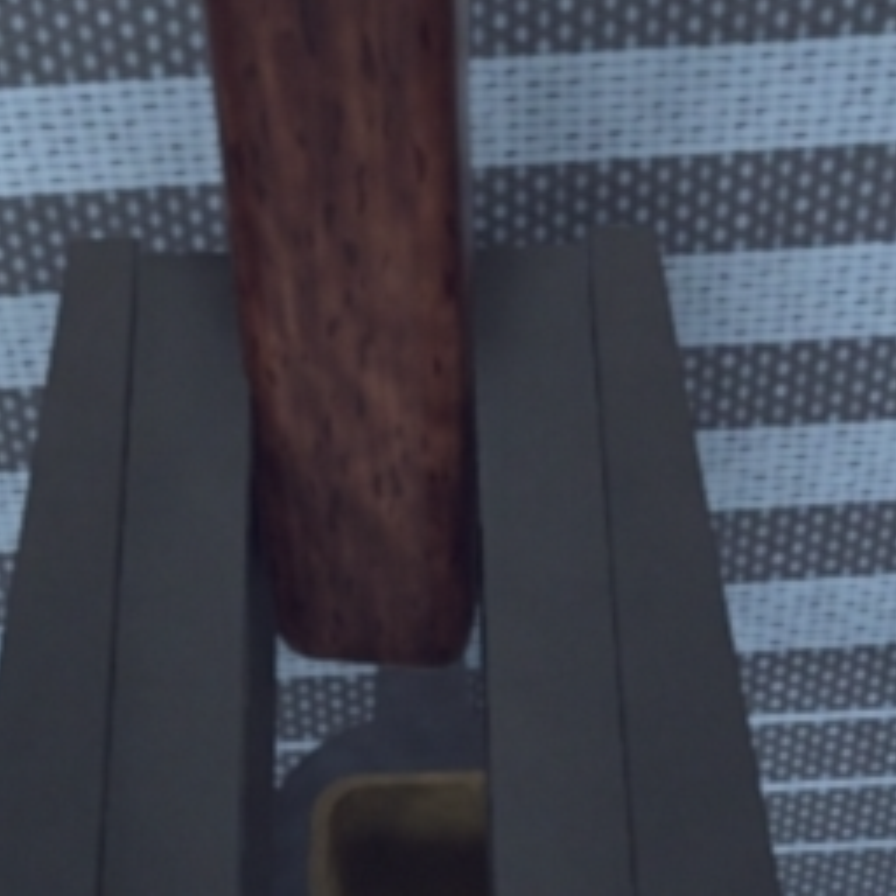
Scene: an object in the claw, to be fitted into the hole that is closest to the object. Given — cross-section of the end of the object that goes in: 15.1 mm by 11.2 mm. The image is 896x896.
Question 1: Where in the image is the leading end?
(380, 630)
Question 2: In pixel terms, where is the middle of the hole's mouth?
(423, 845)
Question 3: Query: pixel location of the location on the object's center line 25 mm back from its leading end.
(363, 382)
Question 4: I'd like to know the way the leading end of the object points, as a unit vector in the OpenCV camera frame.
[0.04, 0.81, 0.59]
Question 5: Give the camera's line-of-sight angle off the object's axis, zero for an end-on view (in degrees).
40
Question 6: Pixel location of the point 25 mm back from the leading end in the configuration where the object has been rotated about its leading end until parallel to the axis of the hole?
(359, 372)
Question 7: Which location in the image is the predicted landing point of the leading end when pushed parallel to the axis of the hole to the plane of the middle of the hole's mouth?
(397, 844)
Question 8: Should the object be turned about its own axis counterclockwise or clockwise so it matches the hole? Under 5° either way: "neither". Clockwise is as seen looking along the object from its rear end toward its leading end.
Counterclockwise
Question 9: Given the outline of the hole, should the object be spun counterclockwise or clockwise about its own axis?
Counterclockwise
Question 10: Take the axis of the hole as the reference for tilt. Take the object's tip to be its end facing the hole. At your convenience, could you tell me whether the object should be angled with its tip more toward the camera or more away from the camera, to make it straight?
Toward
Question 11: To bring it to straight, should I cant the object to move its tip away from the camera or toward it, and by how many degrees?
Tip toward the camera, 2°
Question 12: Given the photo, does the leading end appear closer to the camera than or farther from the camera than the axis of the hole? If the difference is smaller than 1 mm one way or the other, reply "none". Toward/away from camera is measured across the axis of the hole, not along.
none
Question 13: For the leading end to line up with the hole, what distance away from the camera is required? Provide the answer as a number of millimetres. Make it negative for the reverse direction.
-0.2
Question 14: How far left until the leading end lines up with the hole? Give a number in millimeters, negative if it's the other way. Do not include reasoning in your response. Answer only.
-2.2
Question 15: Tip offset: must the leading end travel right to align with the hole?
Yes
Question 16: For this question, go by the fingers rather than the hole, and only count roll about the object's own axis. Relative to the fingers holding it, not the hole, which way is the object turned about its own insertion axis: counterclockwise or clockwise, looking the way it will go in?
Clockwise
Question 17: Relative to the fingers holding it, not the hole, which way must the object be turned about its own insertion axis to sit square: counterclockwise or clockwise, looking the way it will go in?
Counterclockwise
